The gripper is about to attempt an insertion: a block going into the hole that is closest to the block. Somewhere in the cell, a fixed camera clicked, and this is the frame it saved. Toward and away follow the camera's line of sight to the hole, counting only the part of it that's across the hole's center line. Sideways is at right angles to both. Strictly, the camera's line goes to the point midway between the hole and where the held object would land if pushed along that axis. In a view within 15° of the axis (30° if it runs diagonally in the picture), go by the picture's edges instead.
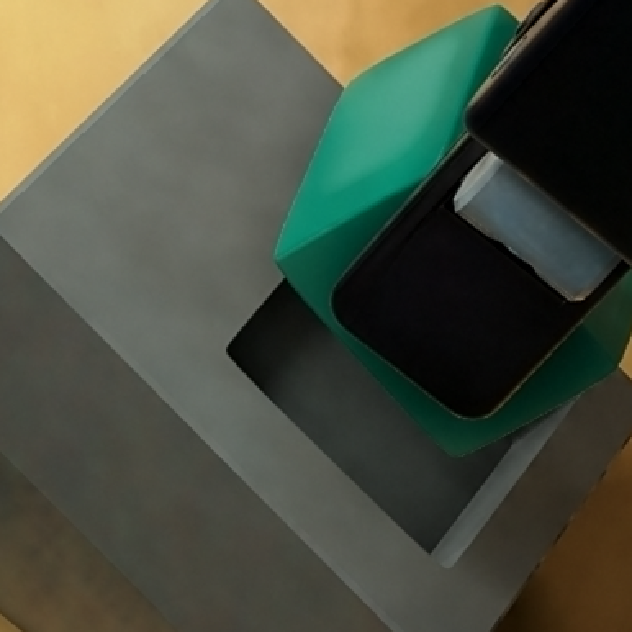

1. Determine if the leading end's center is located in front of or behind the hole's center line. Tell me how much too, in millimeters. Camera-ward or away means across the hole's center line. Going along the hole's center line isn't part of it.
5.5 mm in front
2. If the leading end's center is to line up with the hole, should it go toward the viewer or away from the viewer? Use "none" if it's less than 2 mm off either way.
away
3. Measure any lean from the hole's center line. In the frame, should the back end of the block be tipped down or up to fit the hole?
up
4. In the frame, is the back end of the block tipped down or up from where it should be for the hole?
down
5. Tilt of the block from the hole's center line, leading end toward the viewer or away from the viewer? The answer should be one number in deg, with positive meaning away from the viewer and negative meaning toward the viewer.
-10
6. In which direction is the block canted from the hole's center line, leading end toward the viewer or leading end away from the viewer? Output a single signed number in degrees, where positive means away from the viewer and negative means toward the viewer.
-10
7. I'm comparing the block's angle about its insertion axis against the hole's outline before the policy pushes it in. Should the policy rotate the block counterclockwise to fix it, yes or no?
No.
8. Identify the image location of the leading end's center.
(397, 270)
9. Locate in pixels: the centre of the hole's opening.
(408, 369)
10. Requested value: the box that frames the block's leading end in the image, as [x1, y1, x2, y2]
[263, 78, 518, 469]
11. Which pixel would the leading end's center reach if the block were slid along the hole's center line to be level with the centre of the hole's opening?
(330, 326)
